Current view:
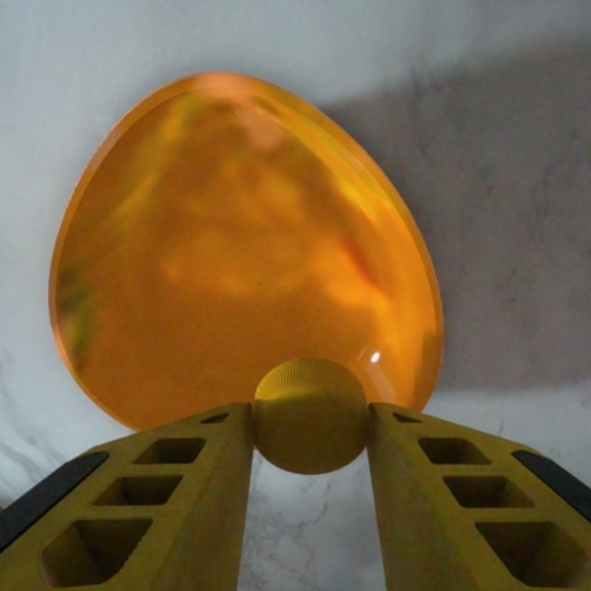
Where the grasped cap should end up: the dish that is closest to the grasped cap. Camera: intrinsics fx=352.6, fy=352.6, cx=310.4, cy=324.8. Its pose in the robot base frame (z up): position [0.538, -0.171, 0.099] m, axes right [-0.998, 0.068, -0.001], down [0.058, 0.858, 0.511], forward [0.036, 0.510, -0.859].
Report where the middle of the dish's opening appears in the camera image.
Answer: (255, 333)

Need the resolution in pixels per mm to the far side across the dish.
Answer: 3.1

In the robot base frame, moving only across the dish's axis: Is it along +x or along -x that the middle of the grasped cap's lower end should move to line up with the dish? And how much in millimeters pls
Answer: +x, 13.7 mm

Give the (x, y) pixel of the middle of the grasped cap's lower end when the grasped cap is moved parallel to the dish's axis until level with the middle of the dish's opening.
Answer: (310, 381)

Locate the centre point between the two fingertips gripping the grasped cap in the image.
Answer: (310, 409)

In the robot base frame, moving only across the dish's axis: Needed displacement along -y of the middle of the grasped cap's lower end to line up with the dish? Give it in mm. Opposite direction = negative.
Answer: 17.7

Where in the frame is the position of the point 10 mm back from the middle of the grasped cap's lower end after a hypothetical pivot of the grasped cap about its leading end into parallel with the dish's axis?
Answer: (310, 432)

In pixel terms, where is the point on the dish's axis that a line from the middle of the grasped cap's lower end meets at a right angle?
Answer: (250, 353)

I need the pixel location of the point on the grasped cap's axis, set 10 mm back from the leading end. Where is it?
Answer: (310, 430)

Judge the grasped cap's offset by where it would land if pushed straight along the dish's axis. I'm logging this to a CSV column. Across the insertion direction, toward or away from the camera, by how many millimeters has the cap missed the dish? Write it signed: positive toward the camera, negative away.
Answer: -14.7

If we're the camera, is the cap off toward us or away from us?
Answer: away from us

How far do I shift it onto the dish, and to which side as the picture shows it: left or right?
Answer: 16.9 mm to the left

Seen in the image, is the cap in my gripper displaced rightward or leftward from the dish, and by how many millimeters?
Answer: Rightward, 16.9 mm

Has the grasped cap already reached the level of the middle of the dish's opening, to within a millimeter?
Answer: No

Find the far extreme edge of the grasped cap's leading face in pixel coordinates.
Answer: (304, 444)

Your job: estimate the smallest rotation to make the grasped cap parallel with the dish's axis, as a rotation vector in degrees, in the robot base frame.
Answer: [-3, 1, 0]

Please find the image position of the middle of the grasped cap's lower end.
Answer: (310, 403)

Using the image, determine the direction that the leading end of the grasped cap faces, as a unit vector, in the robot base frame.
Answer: [0.01, 0.05, -1.00]

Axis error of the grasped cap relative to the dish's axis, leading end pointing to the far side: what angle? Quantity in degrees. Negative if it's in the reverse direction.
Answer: 3

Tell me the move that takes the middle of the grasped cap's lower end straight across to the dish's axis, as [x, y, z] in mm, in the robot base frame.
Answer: [13.7, -17.7, 0.0]

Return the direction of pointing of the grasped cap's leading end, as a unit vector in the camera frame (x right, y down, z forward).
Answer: [-0.01, -0.46, 0.89]

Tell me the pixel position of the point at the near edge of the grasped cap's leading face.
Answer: (318, 357)
